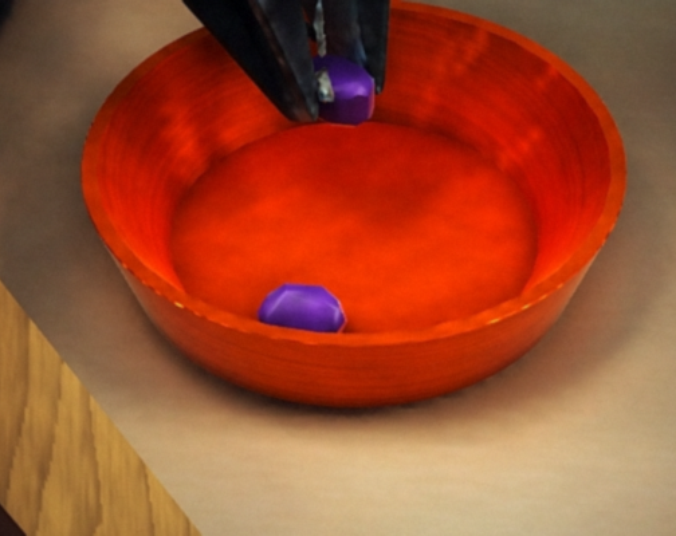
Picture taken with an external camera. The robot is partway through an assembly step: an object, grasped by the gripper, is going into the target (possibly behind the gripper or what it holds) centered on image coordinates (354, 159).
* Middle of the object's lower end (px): (335, 111)
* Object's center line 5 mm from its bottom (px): (336, 88)
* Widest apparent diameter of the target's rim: 508 px
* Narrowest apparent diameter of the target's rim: 322 px
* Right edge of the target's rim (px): (609, 159)
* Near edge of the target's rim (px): (355, 333)
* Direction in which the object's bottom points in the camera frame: [-0.04, 0.80, 0.60]
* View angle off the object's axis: 55.8 degrees
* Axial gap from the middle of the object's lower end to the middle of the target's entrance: 6.1 mm
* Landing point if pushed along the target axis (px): (335, 138)
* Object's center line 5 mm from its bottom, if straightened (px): (335, 89)
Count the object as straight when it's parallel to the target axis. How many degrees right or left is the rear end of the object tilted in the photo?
2.0° right.
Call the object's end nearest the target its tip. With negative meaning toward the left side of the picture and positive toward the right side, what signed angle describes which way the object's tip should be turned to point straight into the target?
+2.0°
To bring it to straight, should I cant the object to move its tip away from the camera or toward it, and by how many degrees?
Tip away from the camera, 4.4°
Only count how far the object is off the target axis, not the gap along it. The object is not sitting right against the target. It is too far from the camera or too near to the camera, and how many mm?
Too far from the camera, by 5.8 mm.
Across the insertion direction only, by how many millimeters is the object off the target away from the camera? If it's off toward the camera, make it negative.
+5.8 mm
